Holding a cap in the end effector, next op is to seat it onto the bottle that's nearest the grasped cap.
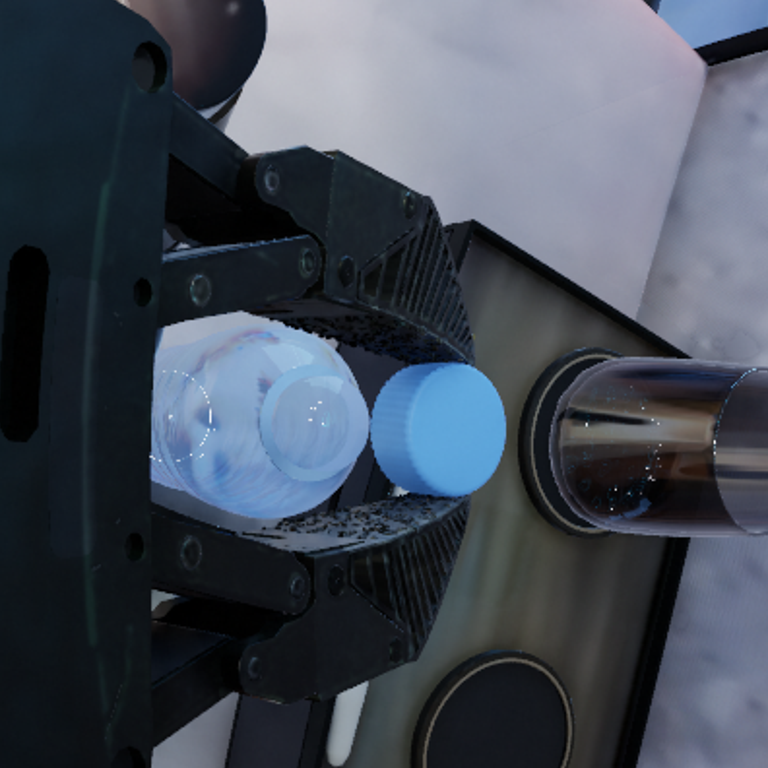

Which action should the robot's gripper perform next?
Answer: Tilt the cap's tail end 6 degrees towards the camera, pivoting on its leading end. Move the cap 6.9 mm towards the camera. Then slide it straight on.
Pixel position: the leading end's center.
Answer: (422, 429)
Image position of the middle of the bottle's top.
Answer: (328, 423)
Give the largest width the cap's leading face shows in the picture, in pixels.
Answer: 129 px
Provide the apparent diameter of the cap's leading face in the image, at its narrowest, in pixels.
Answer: 99 px
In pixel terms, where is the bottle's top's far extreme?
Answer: (369, 425)
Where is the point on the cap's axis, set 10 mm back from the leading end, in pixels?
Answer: (449, 429)
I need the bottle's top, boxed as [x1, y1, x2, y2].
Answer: [285, 375, 369, 471]
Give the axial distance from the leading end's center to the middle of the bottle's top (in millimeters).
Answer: 36.9 mm
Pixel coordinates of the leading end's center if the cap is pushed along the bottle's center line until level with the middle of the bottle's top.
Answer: (351, 425)
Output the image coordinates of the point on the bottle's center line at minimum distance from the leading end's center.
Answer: (397, 426)
